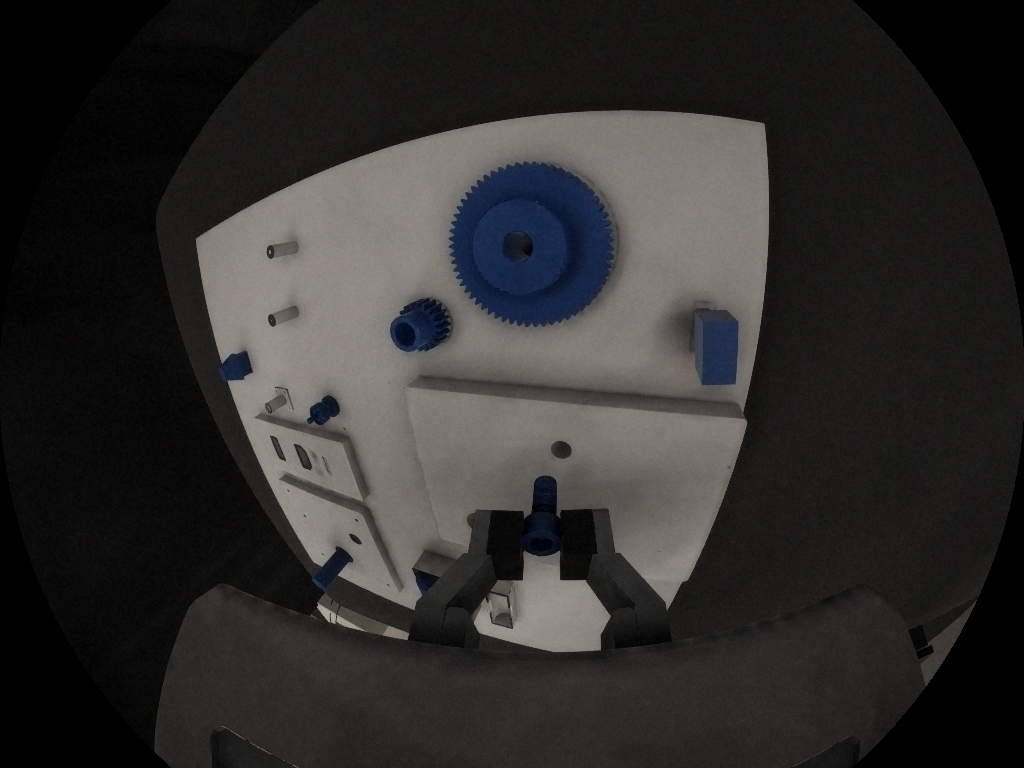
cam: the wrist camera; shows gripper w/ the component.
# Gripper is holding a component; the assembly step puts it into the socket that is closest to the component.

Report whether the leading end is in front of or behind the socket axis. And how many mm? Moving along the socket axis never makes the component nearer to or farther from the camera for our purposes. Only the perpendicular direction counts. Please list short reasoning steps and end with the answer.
Leading end at (545, 482), socket at (561, 450)
Gap along the axis ≈ 25.8 mm
Pushed straight in, it lands at (560, 444)
Its miss has a component of 5.5 px toward the viewer
Scale that way ≈ 1.91 px/mm
Offset = 5.5 / 1.91 = 2.9 mm
So: In front, 2.9 mm

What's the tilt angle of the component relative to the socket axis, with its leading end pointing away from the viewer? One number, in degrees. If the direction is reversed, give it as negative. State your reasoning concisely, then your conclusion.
If it were straight, the component would be seen about 43° from end-on
It's seen about 41° from end-on
Its tail end leans 43 - 41 = 2° toward the viewer, so its leading end points away from the viewer
So: +2

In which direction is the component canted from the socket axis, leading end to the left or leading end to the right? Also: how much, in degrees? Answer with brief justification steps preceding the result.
Leading end at (545, 482)
20 mm back along its center line: (542, 523)
If it were straight, that would be at (529, 521)
The difference has a component of 12.4 px to the right
At about 3.13 px/mm, that's 12.4 / 3.13 = 4.0 mm
Its tail end leans asin(4.0 / 20) = 12° that way, so its leading end points to the left
So: Left, 12°

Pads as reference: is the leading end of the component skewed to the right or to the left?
Right

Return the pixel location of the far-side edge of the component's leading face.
(542, 490)

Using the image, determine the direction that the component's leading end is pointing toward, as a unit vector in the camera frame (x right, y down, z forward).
[0.12, -0.42, 0.90]

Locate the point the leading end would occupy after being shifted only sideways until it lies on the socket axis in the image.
(546, 489)
